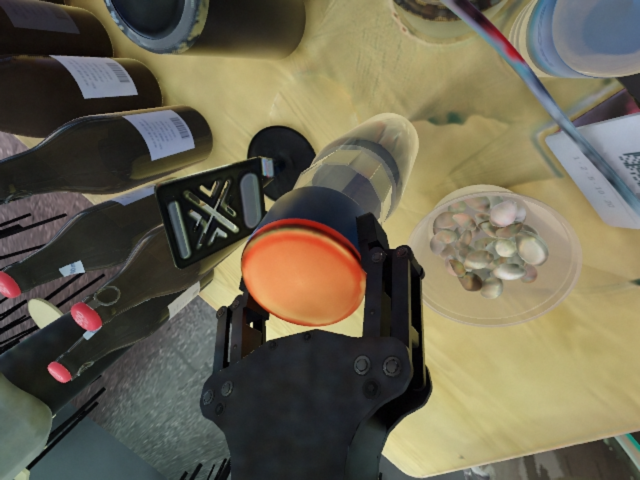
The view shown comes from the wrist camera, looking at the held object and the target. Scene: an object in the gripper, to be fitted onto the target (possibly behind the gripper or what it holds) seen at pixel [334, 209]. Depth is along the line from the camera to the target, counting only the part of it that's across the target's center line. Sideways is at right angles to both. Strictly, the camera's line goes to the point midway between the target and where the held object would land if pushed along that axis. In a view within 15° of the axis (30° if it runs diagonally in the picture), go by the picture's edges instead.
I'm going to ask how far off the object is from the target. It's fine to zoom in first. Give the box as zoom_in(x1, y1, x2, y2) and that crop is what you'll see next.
zoom_in(220, 90, 460, 330)
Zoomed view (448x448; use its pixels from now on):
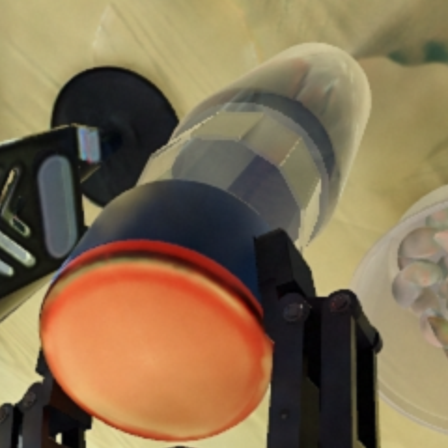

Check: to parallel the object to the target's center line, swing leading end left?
No

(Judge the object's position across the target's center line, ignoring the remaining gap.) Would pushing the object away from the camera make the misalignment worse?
Yes

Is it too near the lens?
No
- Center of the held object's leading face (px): [184, 274]
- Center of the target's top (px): [214, 223]
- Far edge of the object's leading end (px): [135, 337]
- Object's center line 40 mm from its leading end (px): [151, 355]
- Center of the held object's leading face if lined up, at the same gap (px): [203, 238]
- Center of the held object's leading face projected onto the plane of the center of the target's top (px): [196, 259]
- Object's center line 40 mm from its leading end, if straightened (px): [129, 346]
